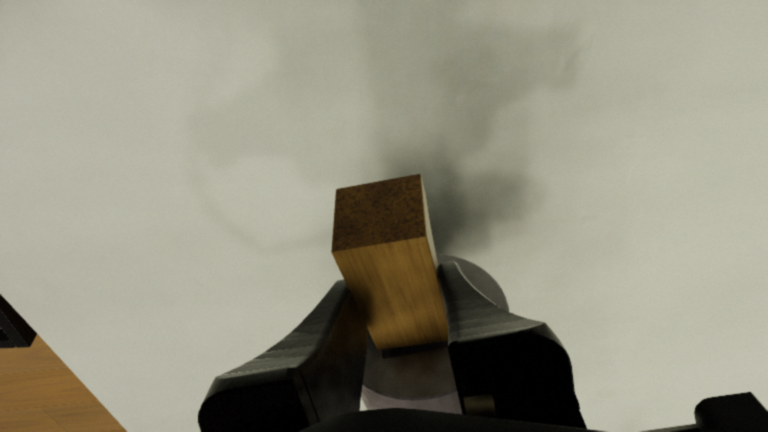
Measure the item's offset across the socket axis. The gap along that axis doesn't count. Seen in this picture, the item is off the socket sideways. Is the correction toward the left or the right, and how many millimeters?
Toward the right, 2.2 mm

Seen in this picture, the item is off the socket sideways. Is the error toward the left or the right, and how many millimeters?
Toward the left, 2.2 mm

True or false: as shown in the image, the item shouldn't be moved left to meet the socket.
True

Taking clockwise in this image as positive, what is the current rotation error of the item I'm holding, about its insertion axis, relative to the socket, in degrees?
+4°

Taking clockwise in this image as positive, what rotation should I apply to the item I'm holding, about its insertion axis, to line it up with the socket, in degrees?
-4°

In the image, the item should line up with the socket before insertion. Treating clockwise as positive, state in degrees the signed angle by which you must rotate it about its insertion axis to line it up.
-4°

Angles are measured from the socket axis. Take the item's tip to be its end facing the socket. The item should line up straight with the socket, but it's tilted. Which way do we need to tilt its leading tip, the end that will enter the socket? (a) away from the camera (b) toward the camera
b

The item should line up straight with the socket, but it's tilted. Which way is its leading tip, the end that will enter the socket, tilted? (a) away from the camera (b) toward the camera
a

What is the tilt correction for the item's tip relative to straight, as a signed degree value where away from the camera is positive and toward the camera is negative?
-4°

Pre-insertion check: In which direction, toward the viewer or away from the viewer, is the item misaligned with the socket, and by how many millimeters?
Away from the viewer, 1.9 mm
